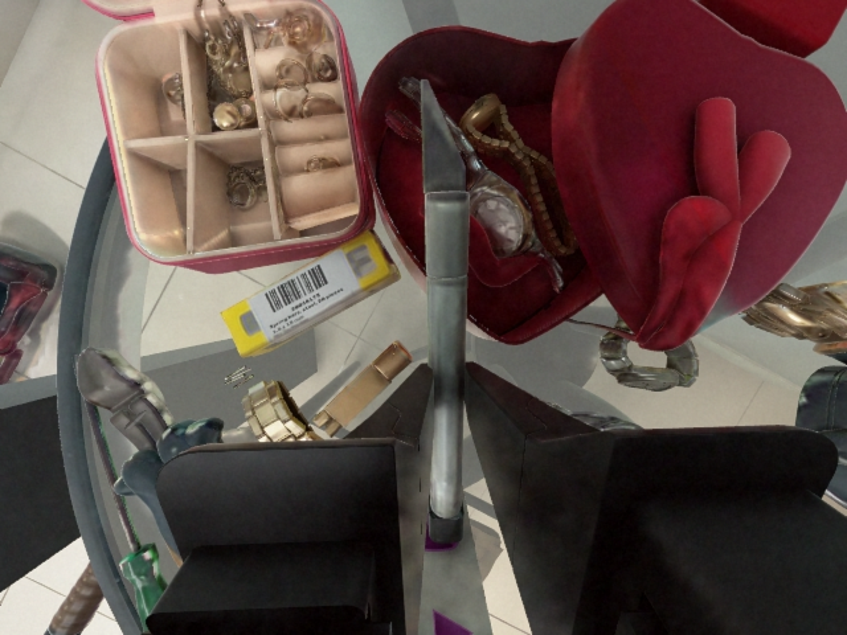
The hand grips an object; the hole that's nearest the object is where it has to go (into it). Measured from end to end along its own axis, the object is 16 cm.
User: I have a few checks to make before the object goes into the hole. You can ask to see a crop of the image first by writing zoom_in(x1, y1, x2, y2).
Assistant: zoom_in(360, 420, 540, 600)
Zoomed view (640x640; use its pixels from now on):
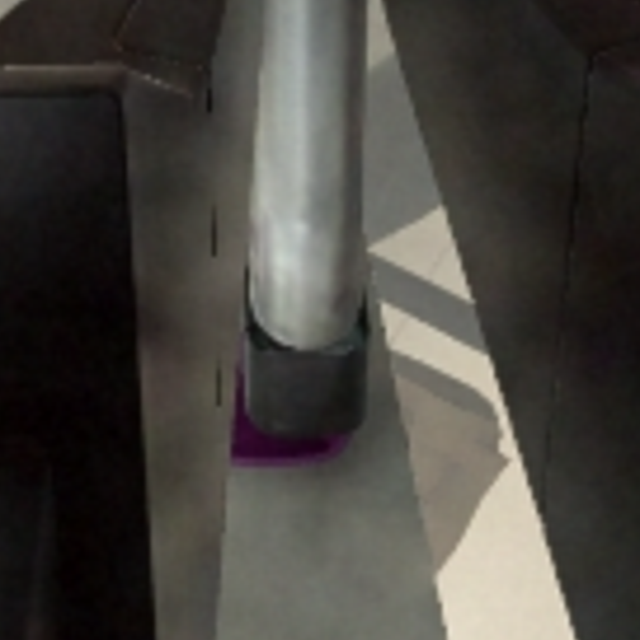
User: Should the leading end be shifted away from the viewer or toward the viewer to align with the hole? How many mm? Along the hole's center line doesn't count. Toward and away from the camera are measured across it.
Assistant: Away, 0.4 mm
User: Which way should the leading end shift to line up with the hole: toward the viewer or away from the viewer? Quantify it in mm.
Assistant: Away, 0.4 mm
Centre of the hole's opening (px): (275, 393)
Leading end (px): (305, 385)
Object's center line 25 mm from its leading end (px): (305, 228)
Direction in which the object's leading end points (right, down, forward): [0.02, 0.94, 0.33]
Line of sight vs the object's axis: 35.9°
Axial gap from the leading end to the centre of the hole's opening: 1.8 mm
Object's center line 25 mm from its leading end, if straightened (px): (300, 231)
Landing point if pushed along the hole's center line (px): (305, 396)
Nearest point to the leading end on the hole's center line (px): (275, 382)
